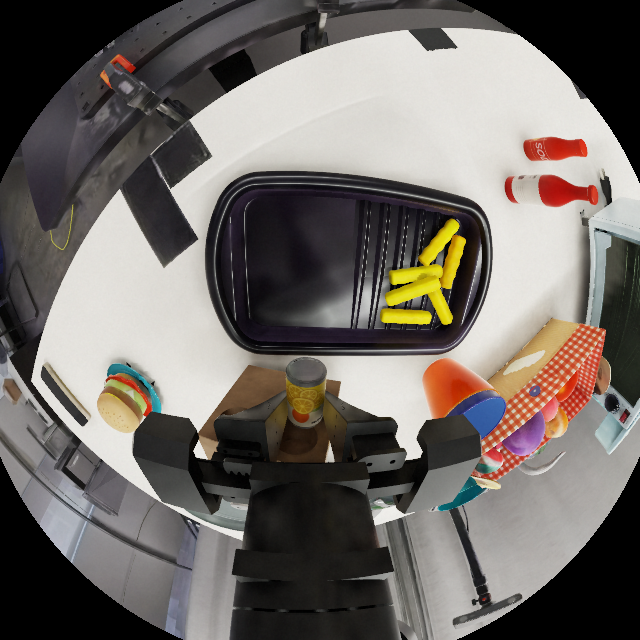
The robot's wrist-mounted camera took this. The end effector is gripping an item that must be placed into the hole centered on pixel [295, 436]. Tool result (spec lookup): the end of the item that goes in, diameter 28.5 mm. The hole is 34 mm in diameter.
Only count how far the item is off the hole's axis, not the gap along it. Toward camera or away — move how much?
18.8 mm toward the camera.
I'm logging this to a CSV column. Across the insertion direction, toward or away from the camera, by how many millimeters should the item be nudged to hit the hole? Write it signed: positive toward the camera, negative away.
18.8
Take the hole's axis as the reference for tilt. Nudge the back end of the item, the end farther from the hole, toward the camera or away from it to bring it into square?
Away from it
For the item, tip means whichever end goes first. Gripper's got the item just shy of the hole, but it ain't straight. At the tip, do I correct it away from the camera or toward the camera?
Toward
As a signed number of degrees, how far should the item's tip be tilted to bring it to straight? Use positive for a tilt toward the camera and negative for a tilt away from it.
+3°
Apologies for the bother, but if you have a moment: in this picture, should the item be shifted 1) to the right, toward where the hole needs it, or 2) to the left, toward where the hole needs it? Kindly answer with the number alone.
2
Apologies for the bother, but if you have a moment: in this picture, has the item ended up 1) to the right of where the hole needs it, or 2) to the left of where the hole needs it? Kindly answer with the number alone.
1
